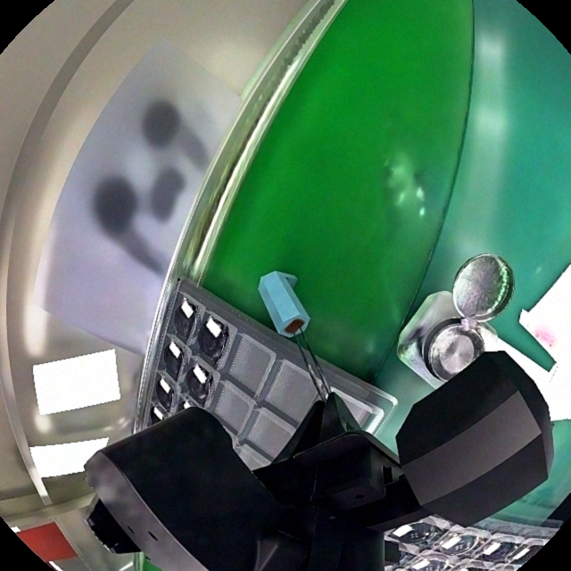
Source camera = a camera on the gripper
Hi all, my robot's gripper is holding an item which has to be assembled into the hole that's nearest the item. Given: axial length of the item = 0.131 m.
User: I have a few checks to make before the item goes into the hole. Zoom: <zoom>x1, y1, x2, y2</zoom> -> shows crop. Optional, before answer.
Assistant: <zoom>240, 270, 340, 370</zoom>
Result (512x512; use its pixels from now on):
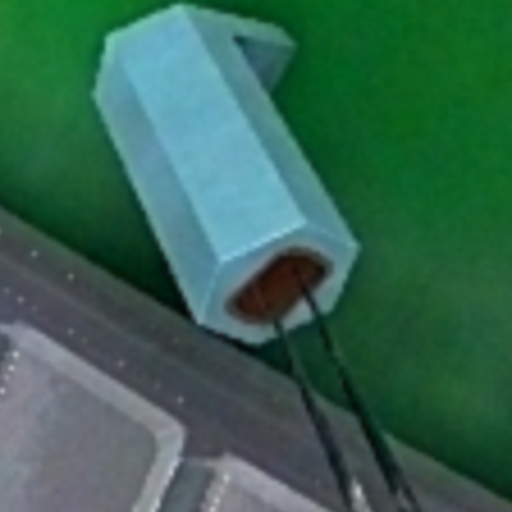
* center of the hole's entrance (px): [279, 287]
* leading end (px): [278, 277]
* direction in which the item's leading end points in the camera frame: [-0.33, -0.69, 0.65]
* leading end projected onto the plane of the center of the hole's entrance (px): [275, 272]
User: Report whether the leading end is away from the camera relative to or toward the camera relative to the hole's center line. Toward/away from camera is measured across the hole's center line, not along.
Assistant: toward
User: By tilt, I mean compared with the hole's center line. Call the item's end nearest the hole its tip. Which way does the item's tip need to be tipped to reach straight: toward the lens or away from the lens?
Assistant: Away from the lens, by 5°.
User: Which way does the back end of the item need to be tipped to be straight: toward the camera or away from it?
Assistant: The back end needs to be tipped toward the camera.
